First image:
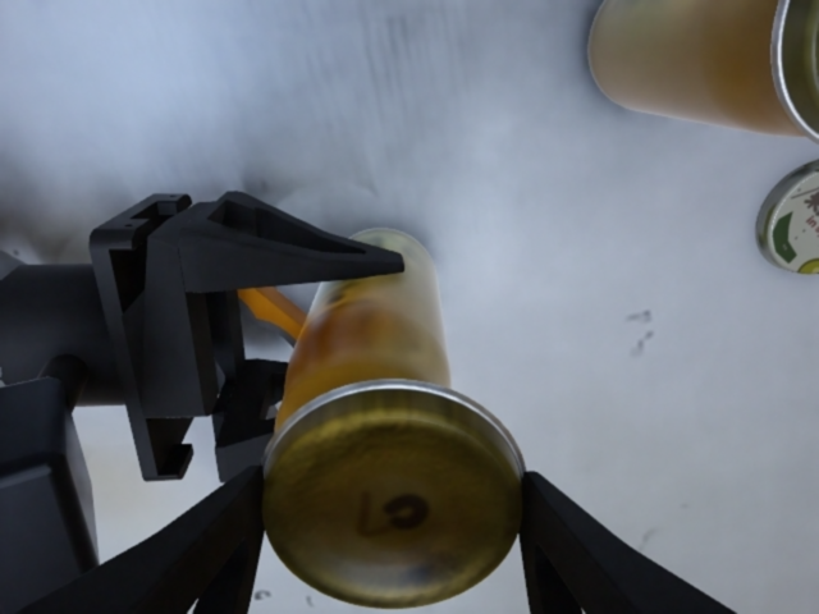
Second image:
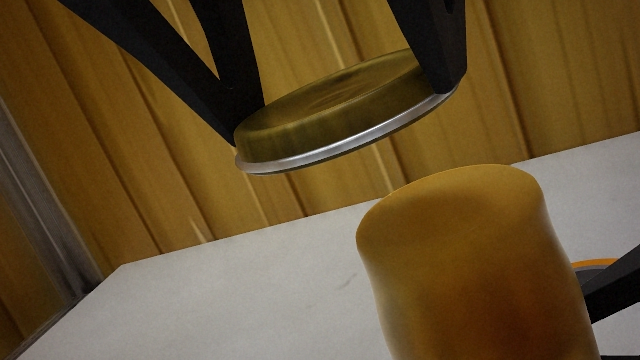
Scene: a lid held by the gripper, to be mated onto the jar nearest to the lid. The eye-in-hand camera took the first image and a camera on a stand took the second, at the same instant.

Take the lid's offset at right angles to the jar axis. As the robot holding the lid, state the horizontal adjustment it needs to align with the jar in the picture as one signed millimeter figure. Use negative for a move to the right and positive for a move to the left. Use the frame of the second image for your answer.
-16 mm
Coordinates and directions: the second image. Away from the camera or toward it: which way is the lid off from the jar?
toward
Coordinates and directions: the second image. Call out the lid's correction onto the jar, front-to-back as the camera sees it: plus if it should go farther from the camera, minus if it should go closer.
+9 mm
